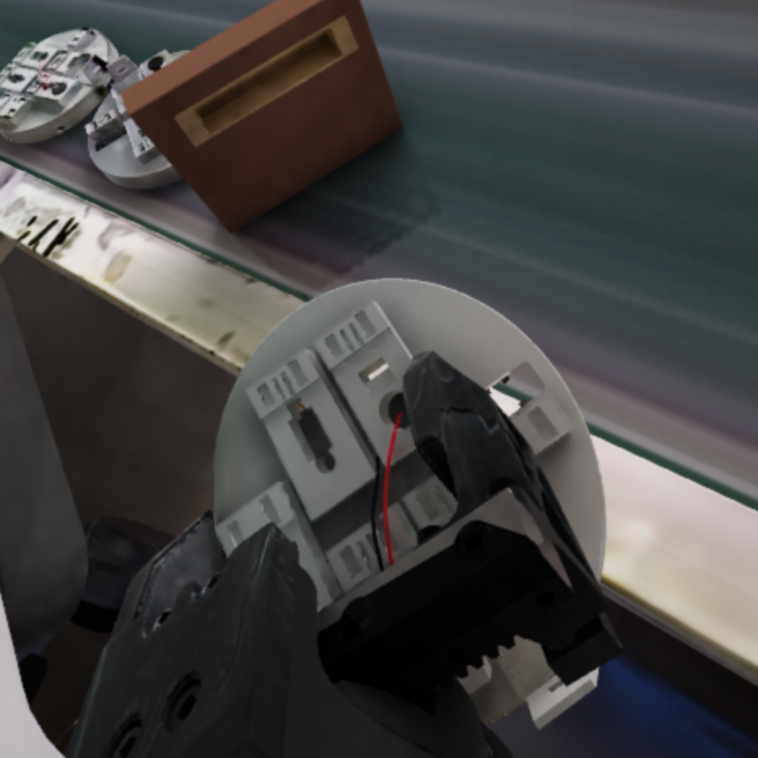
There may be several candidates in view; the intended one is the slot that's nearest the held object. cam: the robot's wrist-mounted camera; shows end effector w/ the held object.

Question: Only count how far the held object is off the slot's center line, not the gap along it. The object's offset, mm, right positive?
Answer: -33.1 mm
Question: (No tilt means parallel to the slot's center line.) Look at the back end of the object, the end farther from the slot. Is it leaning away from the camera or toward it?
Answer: Away
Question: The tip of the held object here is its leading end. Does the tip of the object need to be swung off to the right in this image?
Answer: Yes.
